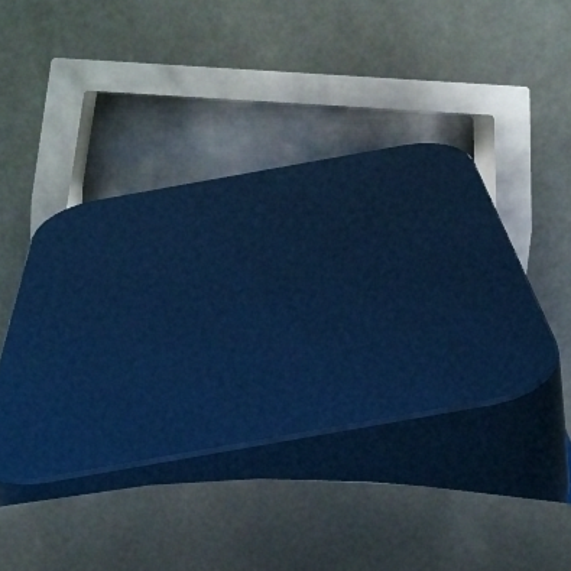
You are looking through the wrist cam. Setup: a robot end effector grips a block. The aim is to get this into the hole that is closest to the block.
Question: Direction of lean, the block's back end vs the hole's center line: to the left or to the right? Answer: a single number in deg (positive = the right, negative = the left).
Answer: 1
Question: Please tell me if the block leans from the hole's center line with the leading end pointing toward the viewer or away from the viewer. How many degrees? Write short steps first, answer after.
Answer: If it were straight, the block would be seen about 20° from end-on
It's seen about 33° from end-on
Its back end leans 33 - 20 = 13° away from the viewer, so its leading end points toward the viewer
Answer: Toward, 13°
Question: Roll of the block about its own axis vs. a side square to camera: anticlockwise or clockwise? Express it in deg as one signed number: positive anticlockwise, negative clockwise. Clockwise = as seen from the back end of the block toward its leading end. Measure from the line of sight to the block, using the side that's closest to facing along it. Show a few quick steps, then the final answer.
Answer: Across its leading end, its midline runs from (74, 372) to (493, 298)
Square to the camera, that would run from (70, 357) to (494, 313)
So it's rolled about 5° anticlockwise
Answer: 5
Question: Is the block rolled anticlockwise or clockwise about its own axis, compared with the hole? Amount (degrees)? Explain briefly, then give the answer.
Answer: Across its leading end, its midline runs from (74, 372) to (493, 298)
Matched to the hole, that would run from (67, 328) to (492, 341)
So it's rolled about 14° anticlockwise
Answer: Anticlockwise, 14°
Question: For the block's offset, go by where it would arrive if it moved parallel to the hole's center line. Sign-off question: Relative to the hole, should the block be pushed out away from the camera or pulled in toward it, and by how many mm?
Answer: In toward the camera, 4.6 mm
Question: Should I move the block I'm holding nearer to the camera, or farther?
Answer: I should move it nearer.
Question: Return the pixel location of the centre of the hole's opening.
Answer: (278, 285)
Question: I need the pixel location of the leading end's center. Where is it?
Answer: (283, 335)
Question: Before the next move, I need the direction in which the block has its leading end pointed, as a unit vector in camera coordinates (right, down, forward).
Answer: [-0.06, -0.45, 0.89]
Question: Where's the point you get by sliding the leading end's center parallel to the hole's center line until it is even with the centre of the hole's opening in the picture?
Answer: (281, 313)
